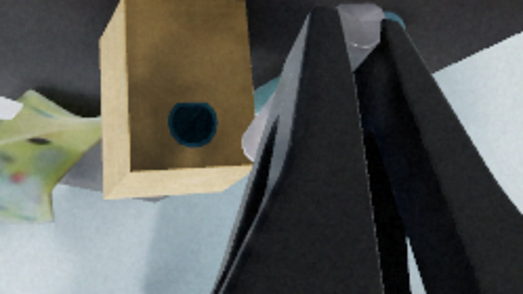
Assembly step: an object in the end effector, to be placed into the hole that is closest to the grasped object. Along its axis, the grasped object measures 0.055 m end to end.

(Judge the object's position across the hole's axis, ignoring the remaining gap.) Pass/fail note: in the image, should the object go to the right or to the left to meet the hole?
To the left
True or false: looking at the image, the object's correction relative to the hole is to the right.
False
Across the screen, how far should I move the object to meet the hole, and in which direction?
8 mm to the left
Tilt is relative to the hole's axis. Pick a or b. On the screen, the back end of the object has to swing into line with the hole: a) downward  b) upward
a
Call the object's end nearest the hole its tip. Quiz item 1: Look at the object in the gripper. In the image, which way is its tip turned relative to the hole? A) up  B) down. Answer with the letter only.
B
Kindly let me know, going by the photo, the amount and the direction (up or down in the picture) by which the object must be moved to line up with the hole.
Up, 9 mm
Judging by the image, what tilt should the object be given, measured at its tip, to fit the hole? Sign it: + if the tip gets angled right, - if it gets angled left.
-5.2°
